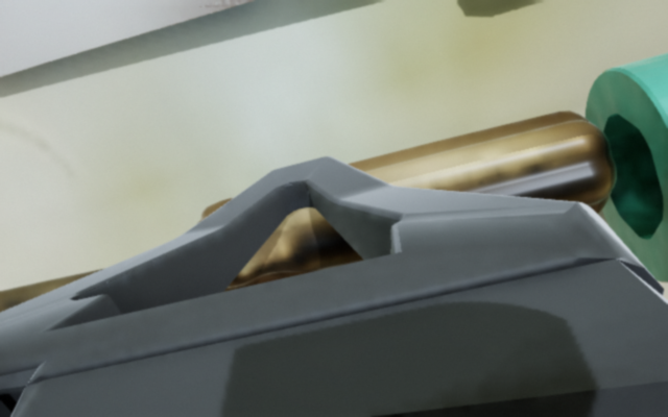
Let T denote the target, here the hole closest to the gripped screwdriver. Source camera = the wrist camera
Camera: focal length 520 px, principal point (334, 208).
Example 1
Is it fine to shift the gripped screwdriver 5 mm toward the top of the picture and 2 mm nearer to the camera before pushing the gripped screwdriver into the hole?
No. That move goes the wrong way. Move the gripped screwdriver 5 mm toward the bottom of the picture and 2 mm nearer to the camera. Then push it straight in.
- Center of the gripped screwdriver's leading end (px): (607, 157)
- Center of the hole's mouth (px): (628, 176)
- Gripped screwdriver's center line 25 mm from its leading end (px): (481, 187)
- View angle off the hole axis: 69 degrees
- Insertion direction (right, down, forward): [0.96, -0.24, -0.15]
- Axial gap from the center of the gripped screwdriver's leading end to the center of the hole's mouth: 2 mm
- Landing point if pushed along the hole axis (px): (617, 154)
